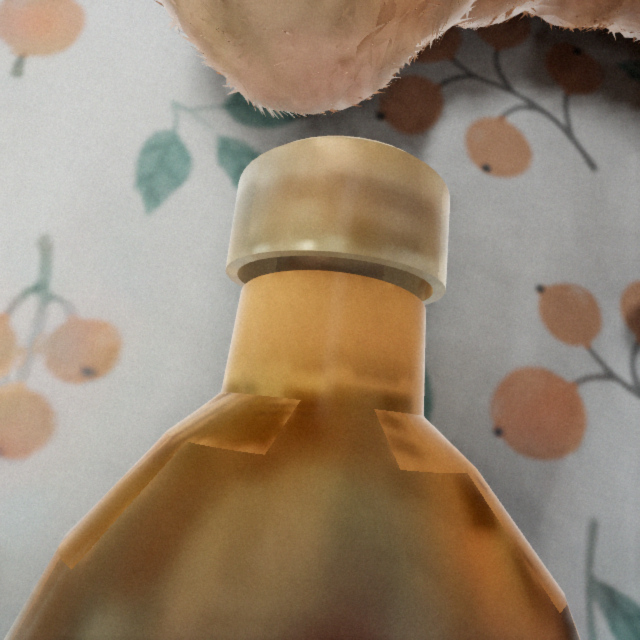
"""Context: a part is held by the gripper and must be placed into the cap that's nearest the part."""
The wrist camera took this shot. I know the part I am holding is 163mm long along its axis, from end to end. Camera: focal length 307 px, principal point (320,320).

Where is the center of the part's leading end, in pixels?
(331,309)

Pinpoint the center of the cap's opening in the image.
(333,289)

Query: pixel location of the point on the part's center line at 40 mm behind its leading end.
(305,545)

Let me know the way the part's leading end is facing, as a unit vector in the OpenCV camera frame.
[0.11, -0.95, 0.28]

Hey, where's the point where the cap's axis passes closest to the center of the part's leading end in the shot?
(331,308)

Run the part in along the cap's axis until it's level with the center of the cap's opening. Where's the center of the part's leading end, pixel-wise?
(333,291)

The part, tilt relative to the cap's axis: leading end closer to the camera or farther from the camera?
Farther

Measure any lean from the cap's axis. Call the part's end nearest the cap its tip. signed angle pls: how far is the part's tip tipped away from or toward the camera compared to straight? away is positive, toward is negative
+8°

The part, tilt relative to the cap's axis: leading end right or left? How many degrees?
Right, 1°

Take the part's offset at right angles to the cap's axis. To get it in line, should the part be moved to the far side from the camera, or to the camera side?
To the camera side, 1.9 mm.

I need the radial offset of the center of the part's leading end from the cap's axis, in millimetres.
1.9 mm
